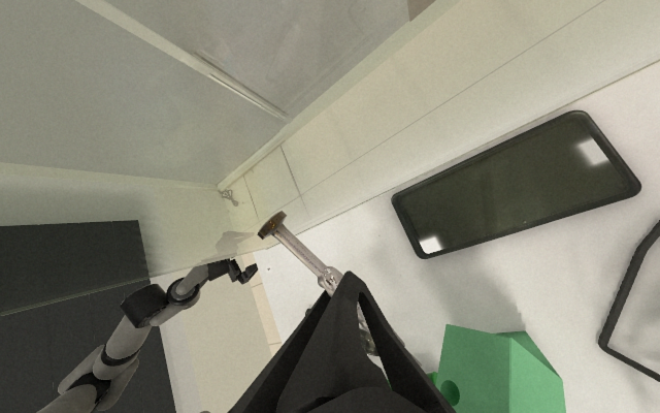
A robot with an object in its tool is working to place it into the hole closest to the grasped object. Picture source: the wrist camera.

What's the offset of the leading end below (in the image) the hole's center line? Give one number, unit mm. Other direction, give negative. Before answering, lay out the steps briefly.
Leading end at [420, 365], hole at [449, 392]
Gap along the axis ≈ 29.0 mm
Pushed straight in, it lands at [452, 387]
Its miss has a component of 5.7 px toward the top of the picture
Scale that way ≈ 1.81 px/mm
Offset = 5.7 / 1.81 = 3.1 mm
Answer: -3.1
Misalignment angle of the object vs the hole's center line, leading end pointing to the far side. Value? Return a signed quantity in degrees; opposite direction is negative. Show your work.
If it were straight, the object would be seen about 42° from end-on
It's seen about 44° from end-on
Its back end leans 44 - 42 = 2° to the far side, so its leading end points to the near side
Answer: -2
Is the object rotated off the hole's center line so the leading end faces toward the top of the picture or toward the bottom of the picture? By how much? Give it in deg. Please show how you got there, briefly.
Leading end at [420, 365]
50 mm back along its center line: [363, 311]
If it were straight, that would be at [360, 322]
The difference has a component of 10.7 px toward the top of the picture
At about 1.84 px/mm, that's 10.7 / 1.84 = 5.8 mm
Its back end leans asin(5.8 / 50) = 7° that way, so its leading end points toward the bottom of the picture
Answer: 7° down
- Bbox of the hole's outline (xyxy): [440, 380, 459, 406]
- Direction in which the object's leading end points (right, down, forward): [0.71, 0.70, 0.08]
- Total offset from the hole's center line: 3.2 mm
